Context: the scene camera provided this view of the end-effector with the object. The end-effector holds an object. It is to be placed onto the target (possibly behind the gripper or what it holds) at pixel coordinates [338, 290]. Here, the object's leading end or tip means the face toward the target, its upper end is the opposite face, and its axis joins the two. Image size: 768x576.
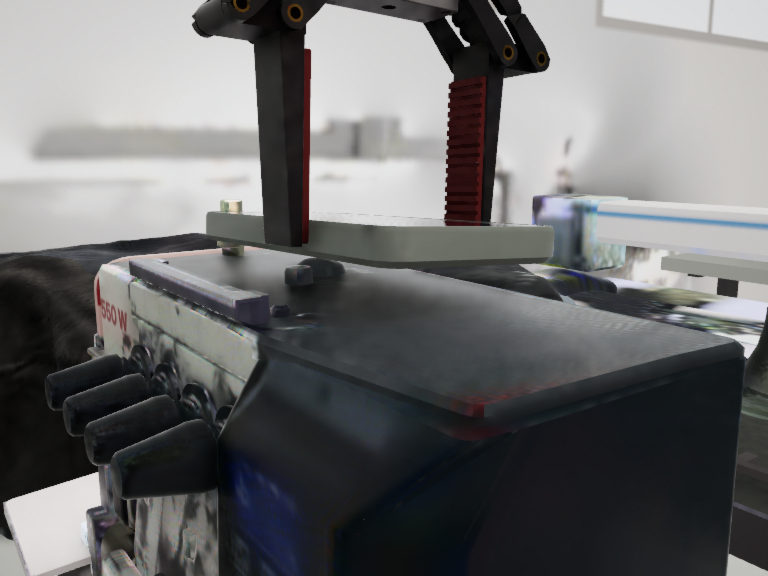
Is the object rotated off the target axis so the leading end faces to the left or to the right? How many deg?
left, 2°
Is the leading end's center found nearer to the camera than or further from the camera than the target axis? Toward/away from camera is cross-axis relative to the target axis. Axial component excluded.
further
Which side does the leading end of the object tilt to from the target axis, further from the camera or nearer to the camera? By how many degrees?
nearer, 4°
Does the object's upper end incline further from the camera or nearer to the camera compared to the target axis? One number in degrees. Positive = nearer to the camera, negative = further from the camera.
-4
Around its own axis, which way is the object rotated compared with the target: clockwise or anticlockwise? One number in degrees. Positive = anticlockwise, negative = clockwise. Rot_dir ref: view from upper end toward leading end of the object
-1
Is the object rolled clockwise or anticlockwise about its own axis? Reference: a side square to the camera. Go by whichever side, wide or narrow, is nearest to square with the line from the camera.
anticlockwise
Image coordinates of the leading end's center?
x=356, y=249
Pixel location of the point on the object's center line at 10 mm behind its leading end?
x=357, y=226
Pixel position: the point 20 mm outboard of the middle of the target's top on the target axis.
x=338, y=244
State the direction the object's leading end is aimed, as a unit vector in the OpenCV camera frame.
[-0.03, 0.99, 0.12]
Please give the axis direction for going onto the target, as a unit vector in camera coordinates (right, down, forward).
[0.01, 0.98, 0.18]
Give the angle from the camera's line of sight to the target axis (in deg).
79°
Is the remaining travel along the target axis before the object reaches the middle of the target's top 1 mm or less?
no
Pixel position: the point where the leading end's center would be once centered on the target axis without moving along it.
x=338, y=252
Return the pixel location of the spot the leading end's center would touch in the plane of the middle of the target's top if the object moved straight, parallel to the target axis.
x=357, y=286
